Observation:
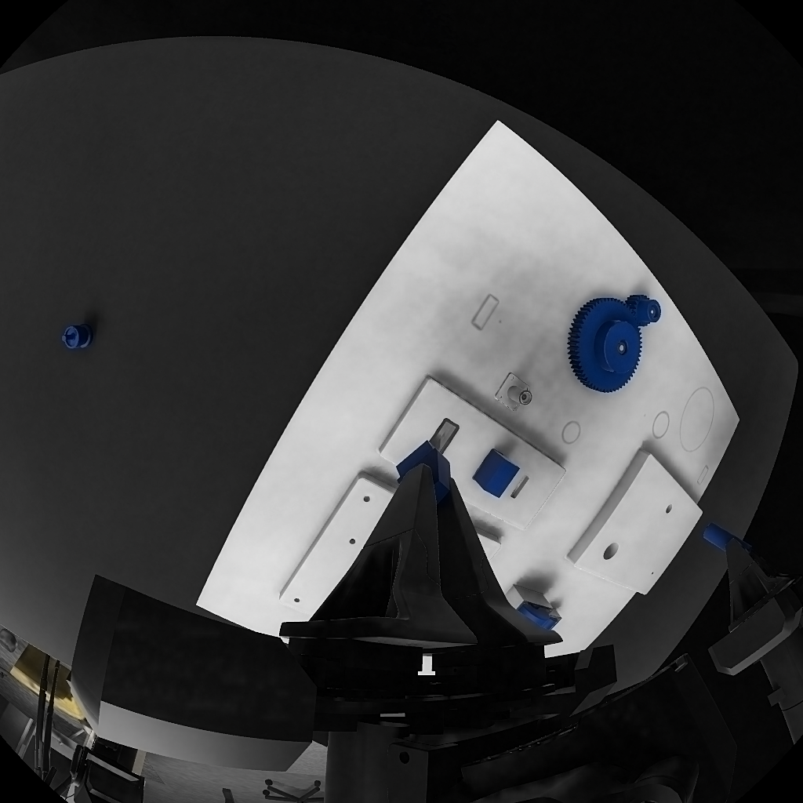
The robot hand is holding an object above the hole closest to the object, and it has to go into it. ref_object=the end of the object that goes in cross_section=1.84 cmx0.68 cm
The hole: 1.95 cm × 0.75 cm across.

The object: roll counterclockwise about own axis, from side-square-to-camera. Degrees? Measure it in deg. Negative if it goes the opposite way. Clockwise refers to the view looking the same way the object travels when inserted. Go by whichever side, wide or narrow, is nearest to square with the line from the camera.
15
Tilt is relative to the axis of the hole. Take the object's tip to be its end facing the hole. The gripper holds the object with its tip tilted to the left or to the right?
The tip is tilted to the left.
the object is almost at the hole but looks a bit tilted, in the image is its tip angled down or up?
its tip is angled up.
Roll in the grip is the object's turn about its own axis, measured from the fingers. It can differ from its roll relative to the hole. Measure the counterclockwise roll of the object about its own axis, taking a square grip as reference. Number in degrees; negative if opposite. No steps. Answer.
-13
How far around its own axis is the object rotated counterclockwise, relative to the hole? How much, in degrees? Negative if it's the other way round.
-15
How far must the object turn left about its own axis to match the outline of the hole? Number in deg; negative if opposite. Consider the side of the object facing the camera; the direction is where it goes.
15
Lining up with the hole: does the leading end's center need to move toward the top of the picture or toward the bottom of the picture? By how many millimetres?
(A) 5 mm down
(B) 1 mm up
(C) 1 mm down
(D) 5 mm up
A
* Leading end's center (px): (415, 457)
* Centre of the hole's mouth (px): (441, 439)
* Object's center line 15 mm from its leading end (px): (426, 477)
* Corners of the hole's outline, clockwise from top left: (446, 421), (456, 427), (437, 456), (426, 450)
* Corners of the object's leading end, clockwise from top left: (395, 466), (427, 439), (435, 448), (404, 474)
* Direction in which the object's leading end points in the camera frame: [-0.26, -0.41, 0.87]
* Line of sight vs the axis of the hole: 25°
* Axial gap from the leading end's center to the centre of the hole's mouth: 35 mm
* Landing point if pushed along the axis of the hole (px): (401, 433)
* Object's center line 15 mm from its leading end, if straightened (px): (423, 470)
